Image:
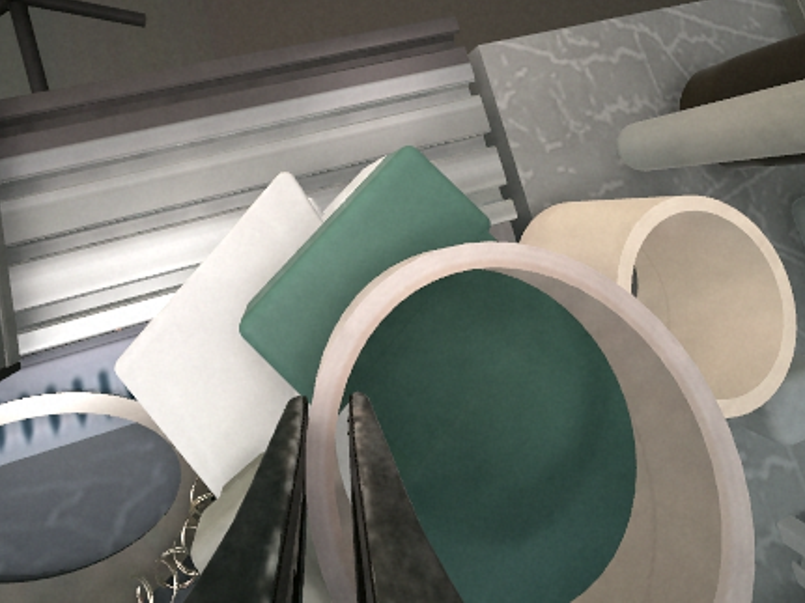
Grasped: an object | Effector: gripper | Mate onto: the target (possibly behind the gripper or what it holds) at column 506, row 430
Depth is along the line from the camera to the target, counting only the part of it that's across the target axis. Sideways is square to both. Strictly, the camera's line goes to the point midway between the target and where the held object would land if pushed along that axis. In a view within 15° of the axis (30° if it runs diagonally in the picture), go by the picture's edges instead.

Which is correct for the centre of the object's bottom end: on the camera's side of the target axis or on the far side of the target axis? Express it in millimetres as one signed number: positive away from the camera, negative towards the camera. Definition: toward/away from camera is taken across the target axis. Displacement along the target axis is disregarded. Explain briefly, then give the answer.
Leading end at [482, 423], target at [506, 430]
Gap along the axis ≈ 12.8 mm
Pushed straight on, it lands at [459, 398]
Its miss has a component of 57.1 px towards the camera
Scale that way ≈ 3.44 px/mm
Offset = 57.1 / 3.44 = 16.6 mm
Answer: -16.6
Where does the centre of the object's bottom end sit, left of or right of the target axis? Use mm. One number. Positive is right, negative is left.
-3.6
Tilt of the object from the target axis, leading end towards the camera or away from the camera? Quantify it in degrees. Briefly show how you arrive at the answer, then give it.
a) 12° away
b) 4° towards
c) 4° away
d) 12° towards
If it were straight, the object would be seen about 37° from end-on
It's seen about 25° from end-on
Its rear end leans 37 - 25 = 12° towards the camera, so its leading end points away from the camera
Answer: a
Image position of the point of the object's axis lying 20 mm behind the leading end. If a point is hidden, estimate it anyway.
[518, 460]
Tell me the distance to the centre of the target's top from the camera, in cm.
14.6 cm
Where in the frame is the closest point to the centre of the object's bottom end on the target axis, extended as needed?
[535, 458]
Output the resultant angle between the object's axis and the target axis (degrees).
11°
